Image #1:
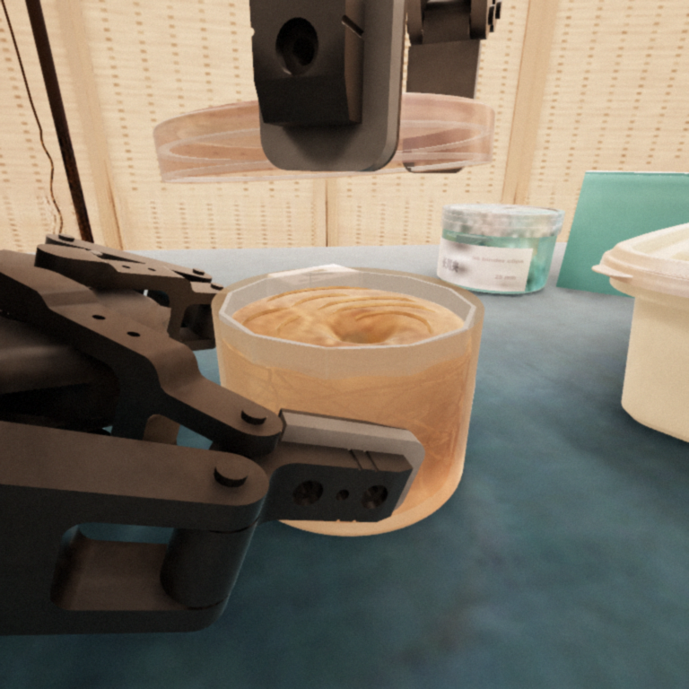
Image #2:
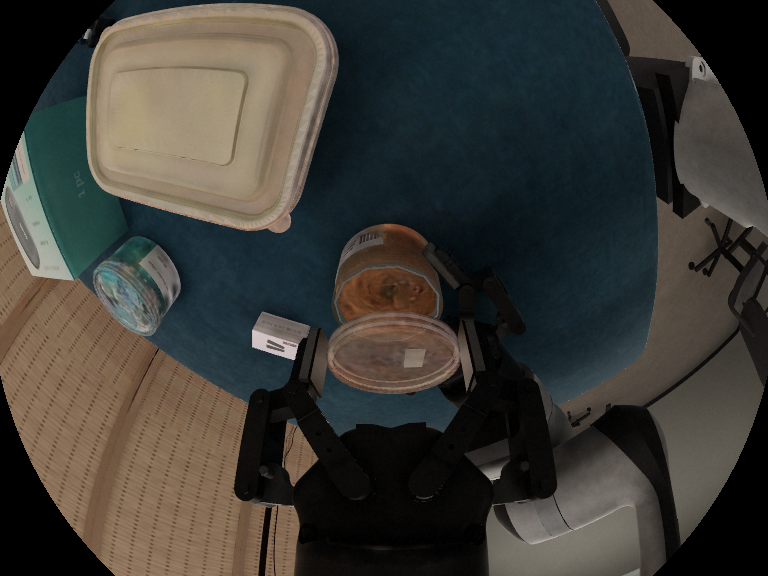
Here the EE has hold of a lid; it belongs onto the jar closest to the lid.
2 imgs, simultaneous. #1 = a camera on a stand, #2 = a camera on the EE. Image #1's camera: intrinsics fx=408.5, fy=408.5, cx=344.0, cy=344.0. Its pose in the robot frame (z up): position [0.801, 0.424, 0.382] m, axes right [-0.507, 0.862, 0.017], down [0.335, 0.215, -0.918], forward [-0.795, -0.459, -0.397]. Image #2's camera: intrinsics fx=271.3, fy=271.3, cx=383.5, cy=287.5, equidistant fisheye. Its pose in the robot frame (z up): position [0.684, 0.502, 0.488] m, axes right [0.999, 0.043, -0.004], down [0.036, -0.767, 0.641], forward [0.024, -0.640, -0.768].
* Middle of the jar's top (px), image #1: (347, 299)
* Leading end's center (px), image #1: (328, 174)
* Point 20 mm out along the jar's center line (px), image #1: (349, 235)
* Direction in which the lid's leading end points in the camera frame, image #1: [0.06, 0.93, 0.36]
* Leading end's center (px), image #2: (393, 352)
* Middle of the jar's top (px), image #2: (387, 309)
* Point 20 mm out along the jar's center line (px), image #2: (387, 329)
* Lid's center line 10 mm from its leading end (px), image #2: (393, 365)
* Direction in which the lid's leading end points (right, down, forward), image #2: [0.01, -0.70, 0.71]
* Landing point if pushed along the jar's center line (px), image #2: (392, 313)
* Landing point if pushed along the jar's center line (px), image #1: (328, 300)
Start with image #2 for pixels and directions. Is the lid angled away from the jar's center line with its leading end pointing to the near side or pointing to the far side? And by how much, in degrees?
5° to the near side
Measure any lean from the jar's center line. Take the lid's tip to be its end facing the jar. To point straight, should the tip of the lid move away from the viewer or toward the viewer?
away
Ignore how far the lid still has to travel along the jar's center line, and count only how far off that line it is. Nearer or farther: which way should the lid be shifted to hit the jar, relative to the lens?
Nearer
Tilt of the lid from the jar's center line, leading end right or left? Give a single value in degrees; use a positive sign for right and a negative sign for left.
0
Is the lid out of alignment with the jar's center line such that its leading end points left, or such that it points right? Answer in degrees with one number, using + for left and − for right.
0
